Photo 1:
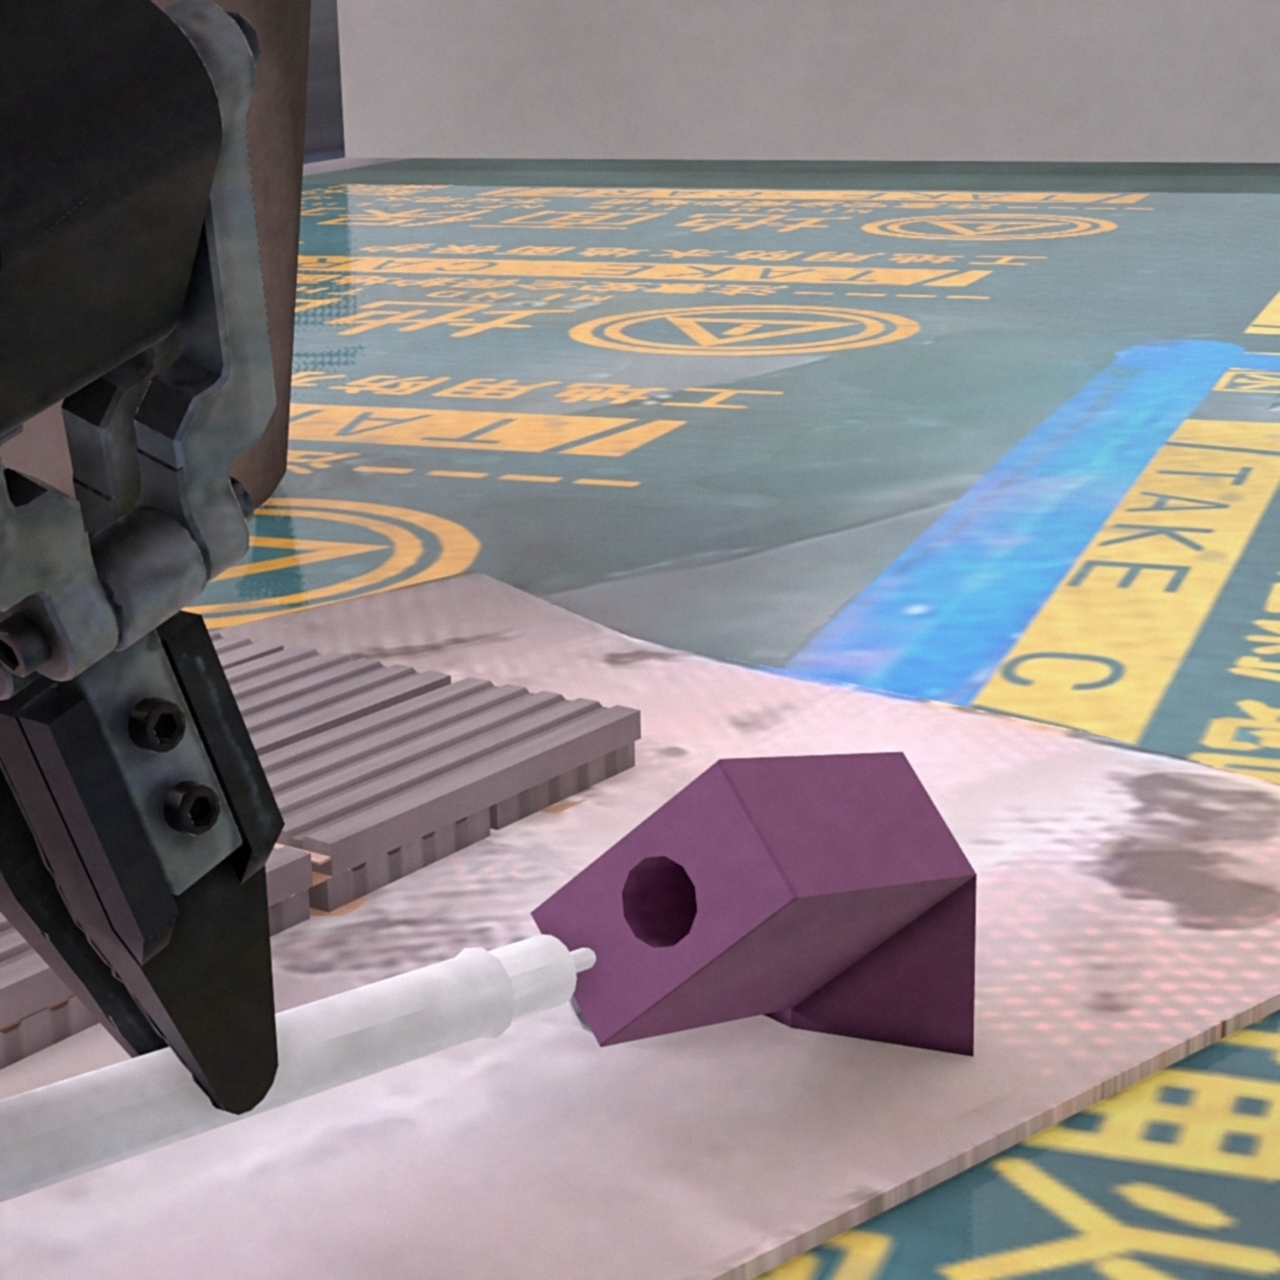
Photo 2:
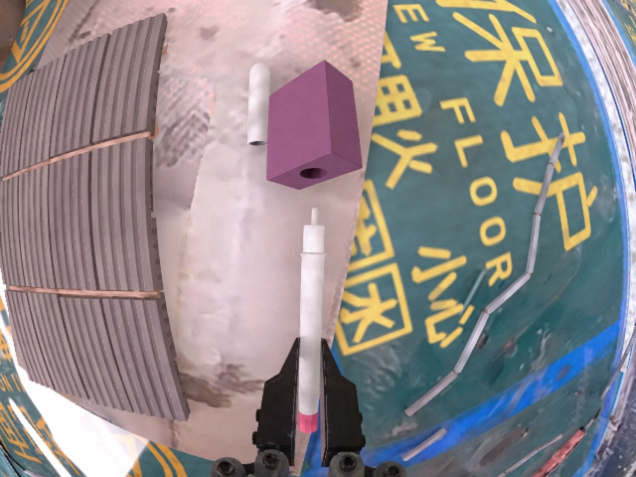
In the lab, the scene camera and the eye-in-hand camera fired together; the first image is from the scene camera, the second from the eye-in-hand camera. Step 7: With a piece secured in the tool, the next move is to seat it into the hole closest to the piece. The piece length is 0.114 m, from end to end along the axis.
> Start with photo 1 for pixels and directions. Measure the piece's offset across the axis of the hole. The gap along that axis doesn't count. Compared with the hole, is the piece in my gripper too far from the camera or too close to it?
It's too far from the camera.
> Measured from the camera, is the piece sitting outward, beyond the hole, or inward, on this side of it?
Outward
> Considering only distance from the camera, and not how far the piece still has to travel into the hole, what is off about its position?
It is too far from the camera
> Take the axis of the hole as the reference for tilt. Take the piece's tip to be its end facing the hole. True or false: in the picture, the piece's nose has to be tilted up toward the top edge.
False
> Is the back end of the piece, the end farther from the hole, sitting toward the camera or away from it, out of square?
Away from it
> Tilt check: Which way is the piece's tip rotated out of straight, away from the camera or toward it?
The tip is rotated 6.5° toward the camera.
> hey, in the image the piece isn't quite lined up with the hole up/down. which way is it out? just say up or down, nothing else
down
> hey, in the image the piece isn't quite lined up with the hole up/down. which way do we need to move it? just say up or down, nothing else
up
